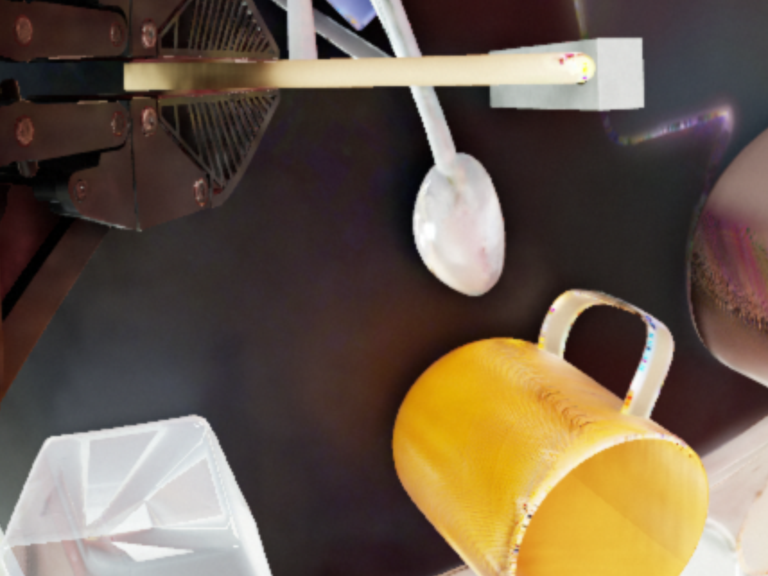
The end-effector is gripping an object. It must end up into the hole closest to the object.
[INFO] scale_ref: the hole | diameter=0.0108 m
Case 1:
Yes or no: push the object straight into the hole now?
No. Swing the object's tail end 3° toward the camera, pivoting on its leading end. Shift the object 8 mm away from the camera. Then slide it straight in.
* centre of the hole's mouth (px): [580, 68]
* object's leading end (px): [593, 67]
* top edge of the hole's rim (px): [580, 51]
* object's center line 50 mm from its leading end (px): [439, 71]
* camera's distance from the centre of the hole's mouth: 24.4 cm
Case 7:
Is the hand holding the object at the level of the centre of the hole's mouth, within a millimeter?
yes
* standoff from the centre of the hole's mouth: 0 mm
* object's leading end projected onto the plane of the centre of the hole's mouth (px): [593, 67]
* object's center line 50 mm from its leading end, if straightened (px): [442, 70]
